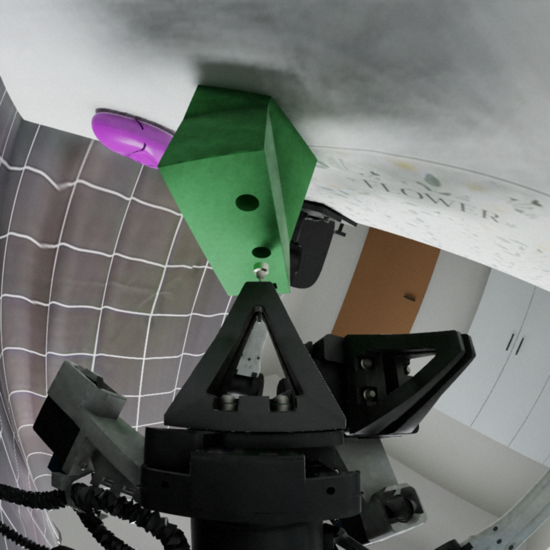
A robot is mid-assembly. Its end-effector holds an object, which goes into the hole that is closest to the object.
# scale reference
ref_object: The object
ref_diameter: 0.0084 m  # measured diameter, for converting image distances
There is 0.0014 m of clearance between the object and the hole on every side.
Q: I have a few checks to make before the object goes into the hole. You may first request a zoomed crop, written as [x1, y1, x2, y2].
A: [200, 220, 300, 320]
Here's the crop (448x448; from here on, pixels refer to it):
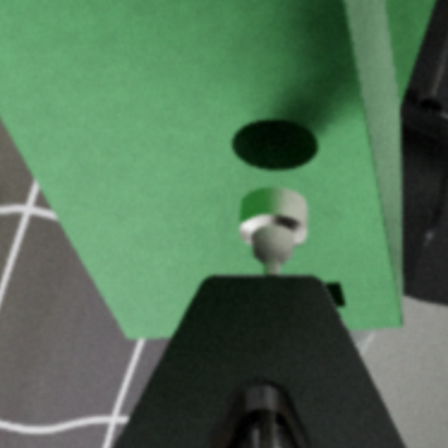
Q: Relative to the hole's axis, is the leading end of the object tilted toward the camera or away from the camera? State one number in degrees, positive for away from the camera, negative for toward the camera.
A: 0
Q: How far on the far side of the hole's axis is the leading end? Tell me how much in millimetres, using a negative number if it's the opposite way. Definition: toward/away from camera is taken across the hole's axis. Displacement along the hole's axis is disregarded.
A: +2
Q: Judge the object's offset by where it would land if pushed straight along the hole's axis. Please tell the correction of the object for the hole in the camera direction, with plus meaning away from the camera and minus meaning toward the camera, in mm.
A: -2 mm
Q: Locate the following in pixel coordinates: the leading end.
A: (274, 205)
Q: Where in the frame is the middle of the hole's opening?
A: (274, 145)
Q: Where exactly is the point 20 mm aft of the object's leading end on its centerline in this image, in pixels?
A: (269, 349)
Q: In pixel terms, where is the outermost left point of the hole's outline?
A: (231, 143)
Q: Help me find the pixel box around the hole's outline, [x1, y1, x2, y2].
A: [231, 119, 318, 170]
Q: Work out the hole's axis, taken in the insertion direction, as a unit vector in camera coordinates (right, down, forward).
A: [0.02, -0.85, 0.52]
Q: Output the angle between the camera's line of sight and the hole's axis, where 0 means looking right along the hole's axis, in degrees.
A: 54
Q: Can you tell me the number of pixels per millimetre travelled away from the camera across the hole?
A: 4.6
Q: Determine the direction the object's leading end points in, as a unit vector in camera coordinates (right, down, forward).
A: [0.00, -0.85, 0.52]
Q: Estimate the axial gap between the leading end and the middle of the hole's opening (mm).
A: 8
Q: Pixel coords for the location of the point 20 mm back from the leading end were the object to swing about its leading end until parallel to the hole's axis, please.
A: (267, 348)
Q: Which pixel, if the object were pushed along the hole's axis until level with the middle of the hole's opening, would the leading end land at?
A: (276, 152)
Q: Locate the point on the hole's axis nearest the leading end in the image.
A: (272, 198)
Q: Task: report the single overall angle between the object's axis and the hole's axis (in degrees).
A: 1
